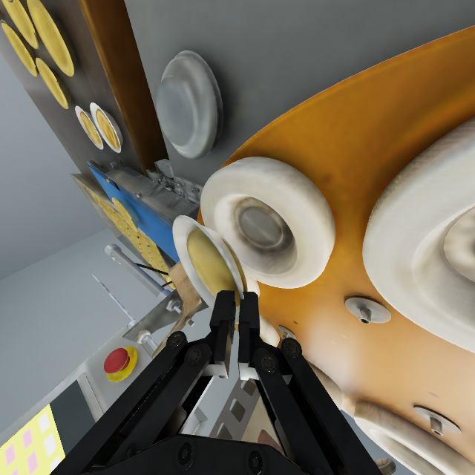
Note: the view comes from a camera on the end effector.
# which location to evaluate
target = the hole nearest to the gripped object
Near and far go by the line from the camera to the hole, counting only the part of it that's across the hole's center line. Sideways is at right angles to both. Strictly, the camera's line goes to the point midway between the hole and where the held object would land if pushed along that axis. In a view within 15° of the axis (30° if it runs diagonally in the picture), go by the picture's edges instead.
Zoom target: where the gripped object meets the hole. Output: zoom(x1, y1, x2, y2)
zoom(150, 140, 340, 330)
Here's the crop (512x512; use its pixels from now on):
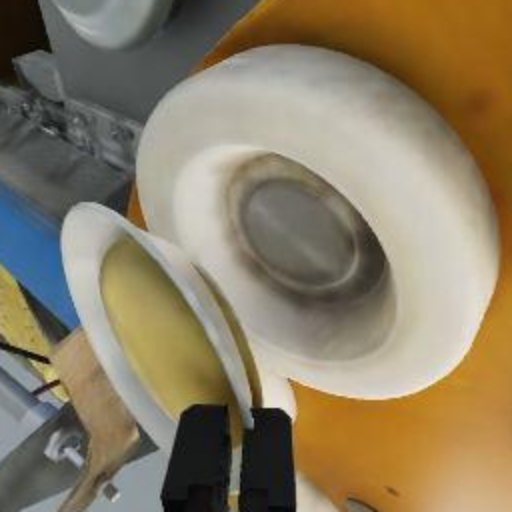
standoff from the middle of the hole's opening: 26.5 mm
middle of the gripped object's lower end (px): [189, 325]
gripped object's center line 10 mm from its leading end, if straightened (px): [162, 351]
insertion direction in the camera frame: [0.60, -0.56, 0.57]
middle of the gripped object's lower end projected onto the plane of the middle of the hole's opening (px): [249, 266]
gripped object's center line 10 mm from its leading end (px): [157, 344]
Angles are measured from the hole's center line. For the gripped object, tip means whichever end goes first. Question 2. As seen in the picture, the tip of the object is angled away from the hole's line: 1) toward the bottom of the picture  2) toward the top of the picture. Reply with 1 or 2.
1
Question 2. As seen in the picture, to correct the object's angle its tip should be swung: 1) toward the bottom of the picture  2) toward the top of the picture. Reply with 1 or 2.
2
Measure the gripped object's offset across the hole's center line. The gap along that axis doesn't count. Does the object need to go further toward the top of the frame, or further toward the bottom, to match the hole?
Further toward the bottom
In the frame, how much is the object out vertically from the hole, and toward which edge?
4.4 mm, toward the top edge
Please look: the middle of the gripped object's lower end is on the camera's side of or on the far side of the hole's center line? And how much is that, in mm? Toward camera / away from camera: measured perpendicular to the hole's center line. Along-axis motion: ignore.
7.3 mm to the far side
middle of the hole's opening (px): [271, 266]
